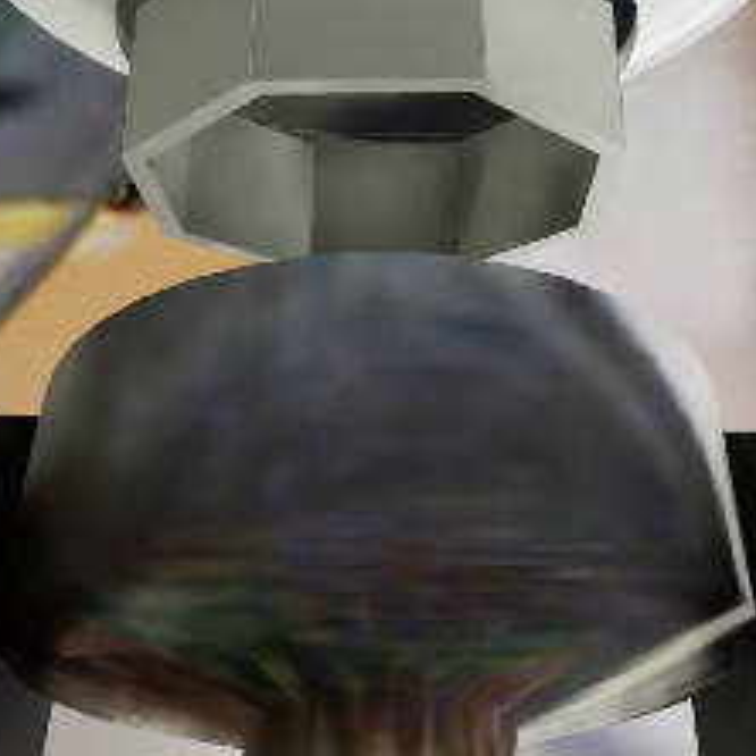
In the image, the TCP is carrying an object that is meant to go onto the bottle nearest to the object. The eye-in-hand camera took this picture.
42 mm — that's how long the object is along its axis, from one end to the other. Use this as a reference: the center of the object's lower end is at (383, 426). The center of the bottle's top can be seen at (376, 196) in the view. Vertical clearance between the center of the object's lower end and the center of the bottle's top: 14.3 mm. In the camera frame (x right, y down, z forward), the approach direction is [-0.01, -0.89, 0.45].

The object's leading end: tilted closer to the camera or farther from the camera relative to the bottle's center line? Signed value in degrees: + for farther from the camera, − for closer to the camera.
13
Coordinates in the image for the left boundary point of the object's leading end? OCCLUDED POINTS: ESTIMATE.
(53, 426)
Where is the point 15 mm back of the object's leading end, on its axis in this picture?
(380, 711)
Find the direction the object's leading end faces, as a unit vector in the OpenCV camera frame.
[-0.02, -0.76, 0.65]
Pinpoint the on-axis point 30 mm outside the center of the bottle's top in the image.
(369, 735)
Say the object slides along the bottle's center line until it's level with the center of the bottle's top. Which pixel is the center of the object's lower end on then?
(385, 197)
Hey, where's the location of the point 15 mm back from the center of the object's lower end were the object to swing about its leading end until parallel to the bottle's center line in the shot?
(380, 721)
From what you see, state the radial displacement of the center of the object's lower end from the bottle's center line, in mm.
0.5 mm
